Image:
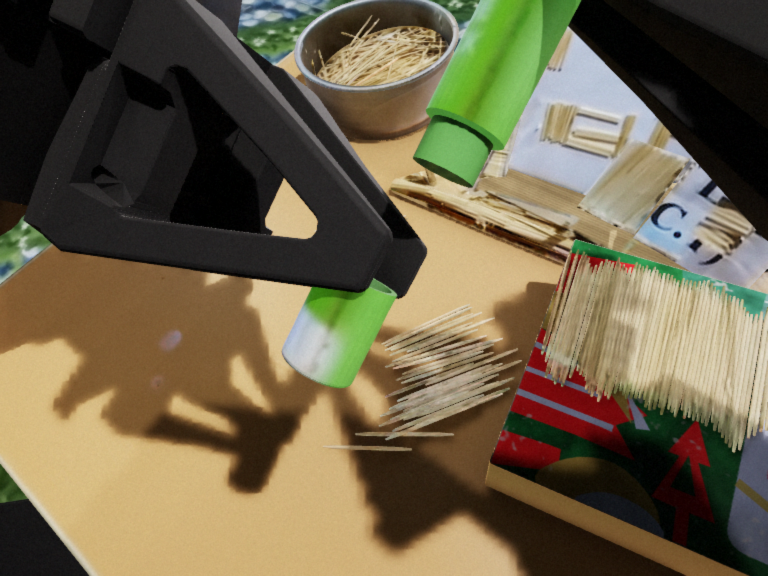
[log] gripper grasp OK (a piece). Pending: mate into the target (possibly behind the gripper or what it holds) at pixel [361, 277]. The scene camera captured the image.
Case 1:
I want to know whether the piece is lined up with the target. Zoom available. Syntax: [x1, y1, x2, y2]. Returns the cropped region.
[170, 0, 590, 420]
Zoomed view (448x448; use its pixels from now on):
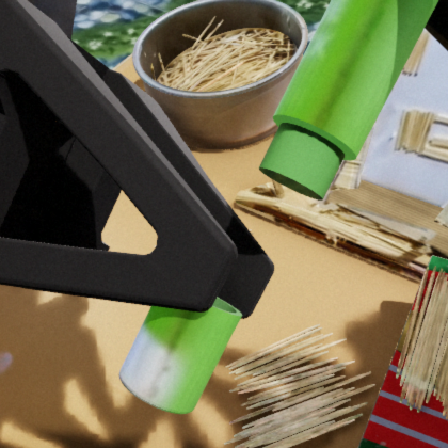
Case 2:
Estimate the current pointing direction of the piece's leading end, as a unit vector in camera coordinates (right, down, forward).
[-0.45, 0.89, 0.12]
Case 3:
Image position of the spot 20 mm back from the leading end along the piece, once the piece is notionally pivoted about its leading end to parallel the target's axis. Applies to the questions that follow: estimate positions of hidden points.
(336, 93)
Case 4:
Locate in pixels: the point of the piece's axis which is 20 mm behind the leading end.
(336, 94)
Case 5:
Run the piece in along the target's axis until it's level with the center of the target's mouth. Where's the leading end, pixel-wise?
(227, 310)
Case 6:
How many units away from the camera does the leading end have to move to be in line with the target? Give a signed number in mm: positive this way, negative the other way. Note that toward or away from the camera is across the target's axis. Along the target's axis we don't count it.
+4
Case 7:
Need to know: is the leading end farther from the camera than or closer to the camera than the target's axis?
closer
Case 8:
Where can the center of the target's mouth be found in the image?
(203, 295)
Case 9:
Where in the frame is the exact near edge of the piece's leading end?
(293, 180)
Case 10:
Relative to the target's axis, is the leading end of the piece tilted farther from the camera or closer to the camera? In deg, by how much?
1 deg closer
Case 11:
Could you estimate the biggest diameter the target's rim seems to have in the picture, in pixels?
73
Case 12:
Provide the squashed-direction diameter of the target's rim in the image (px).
10
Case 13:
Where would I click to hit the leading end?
(290, 184)
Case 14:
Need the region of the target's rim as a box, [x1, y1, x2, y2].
[170, 279, 236, 313]
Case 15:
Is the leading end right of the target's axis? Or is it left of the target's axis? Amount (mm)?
6 mm right
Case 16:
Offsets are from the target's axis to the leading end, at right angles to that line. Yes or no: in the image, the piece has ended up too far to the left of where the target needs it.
No
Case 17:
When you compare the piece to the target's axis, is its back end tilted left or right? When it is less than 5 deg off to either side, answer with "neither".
neither
